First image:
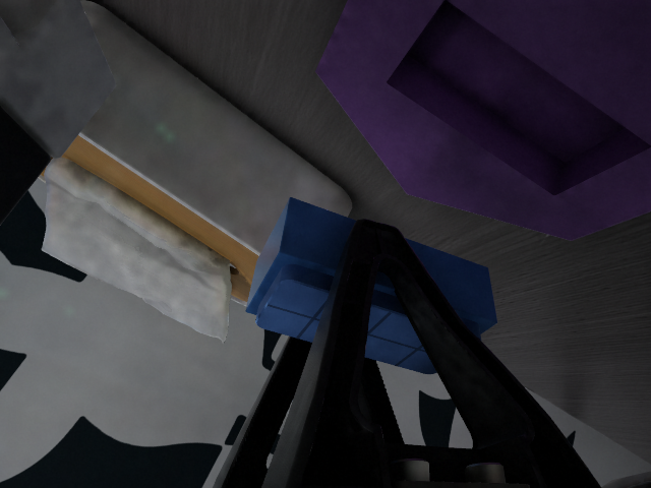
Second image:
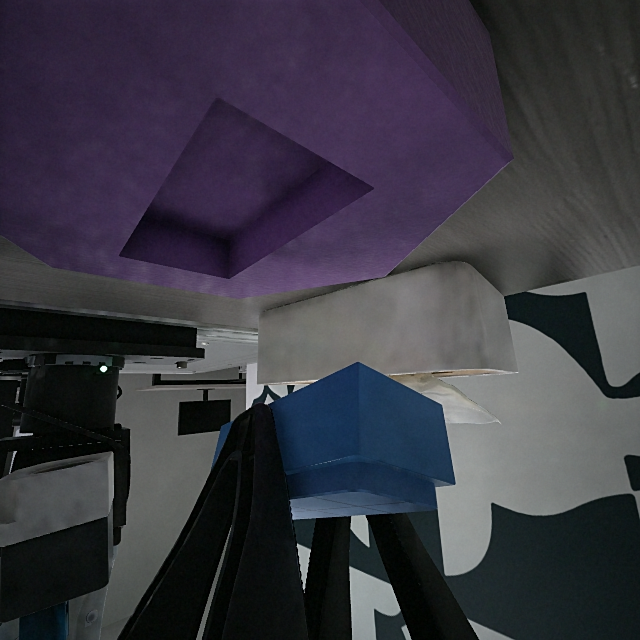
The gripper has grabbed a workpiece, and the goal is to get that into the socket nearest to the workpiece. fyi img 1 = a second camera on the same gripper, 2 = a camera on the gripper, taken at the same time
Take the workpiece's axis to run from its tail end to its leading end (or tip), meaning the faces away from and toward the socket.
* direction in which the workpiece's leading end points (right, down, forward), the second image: [0.06, -0.80, 0.60]

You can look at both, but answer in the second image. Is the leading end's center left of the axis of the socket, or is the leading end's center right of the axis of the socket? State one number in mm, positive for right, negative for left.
+24.0

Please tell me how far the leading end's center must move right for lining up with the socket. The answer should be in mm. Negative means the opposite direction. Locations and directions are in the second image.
-24.0

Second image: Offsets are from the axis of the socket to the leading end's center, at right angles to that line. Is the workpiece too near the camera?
No

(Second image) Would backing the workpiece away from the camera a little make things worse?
Yes
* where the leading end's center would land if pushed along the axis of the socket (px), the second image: (312, 268)

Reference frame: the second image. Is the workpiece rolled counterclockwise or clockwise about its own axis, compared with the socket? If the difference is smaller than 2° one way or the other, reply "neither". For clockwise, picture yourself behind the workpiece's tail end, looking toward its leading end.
neither
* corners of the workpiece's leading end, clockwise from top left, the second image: (220, 425), (358, 360), (443, 404), (295, 447)
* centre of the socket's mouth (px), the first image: (507, 112)
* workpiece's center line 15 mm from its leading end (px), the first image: (368, 305)
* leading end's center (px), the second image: (318, 416)
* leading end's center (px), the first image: (369, 263)

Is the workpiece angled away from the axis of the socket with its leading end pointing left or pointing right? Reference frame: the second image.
right

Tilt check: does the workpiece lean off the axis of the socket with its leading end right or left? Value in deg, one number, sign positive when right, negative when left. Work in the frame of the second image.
+8
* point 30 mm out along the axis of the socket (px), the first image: (474, 192)
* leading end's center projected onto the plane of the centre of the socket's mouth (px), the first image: (423, 152)
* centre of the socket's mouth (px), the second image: (225, 227)
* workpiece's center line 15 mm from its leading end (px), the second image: (314, 470)

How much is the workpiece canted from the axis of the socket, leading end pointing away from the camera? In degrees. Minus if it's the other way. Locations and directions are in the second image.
+23

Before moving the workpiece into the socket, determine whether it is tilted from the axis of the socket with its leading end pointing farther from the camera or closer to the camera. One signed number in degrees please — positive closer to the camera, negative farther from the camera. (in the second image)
-23
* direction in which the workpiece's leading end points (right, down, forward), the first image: [0.09, -0.76, 0.64]
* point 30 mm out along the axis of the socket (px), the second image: (222, 350)
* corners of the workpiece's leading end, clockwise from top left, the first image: (290, 196), (489, 267), (430, 315), (256, 260)
